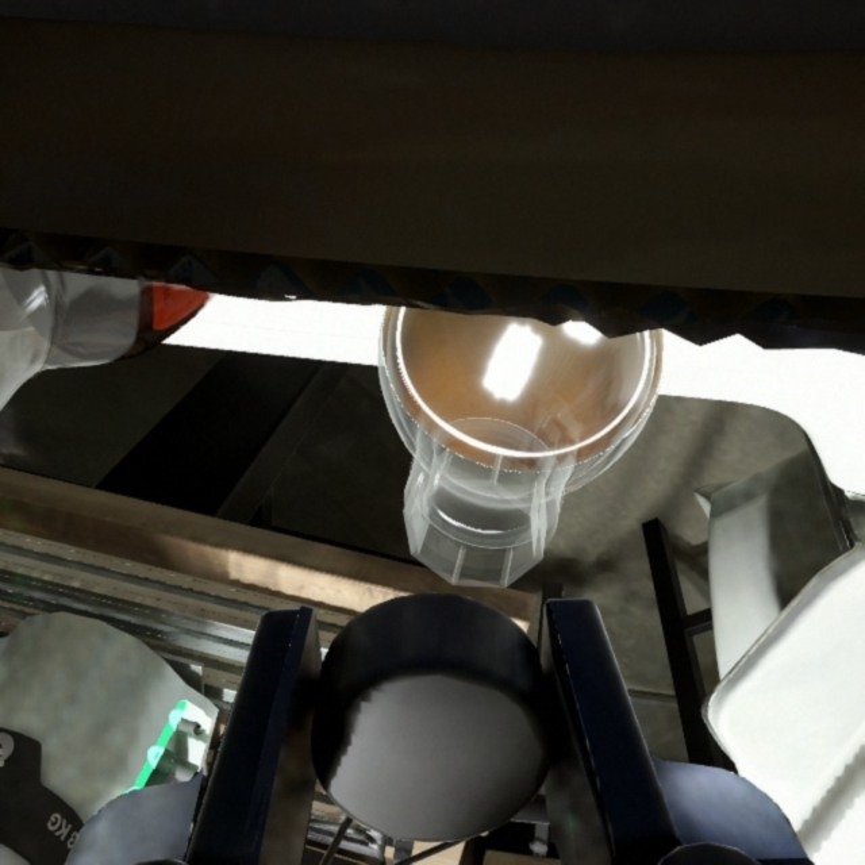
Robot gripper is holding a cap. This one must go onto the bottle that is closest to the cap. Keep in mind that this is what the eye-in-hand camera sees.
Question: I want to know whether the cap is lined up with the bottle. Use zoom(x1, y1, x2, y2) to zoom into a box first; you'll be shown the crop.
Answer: zoom(250, 395, 720, 865)
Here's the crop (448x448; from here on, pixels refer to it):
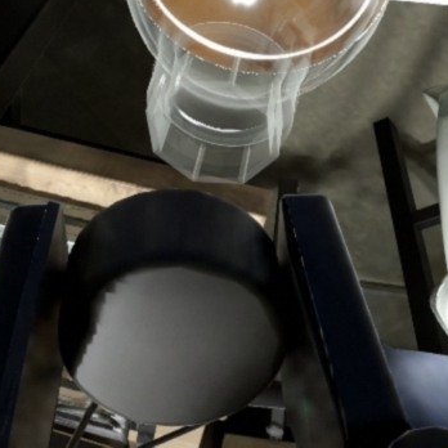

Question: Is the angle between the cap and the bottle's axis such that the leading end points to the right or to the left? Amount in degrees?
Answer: left, 10°

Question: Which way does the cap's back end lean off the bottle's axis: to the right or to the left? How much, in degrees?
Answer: right, 10°

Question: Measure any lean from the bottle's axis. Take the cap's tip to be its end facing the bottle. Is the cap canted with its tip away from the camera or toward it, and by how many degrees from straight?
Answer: Tip away from the camera, 11°

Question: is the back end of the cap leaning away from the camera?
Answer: no

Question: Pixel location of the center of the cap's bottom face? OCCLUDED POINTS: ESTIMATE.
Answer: [173, 276]

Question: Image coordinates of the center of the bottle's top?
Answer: [211, 134]

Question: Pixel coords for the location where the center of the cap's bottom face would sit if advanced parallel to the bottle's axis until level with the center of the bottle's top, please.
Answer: [209, 132]

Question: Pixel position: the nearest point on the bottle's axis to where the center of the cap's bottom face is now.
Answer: [175, 278]
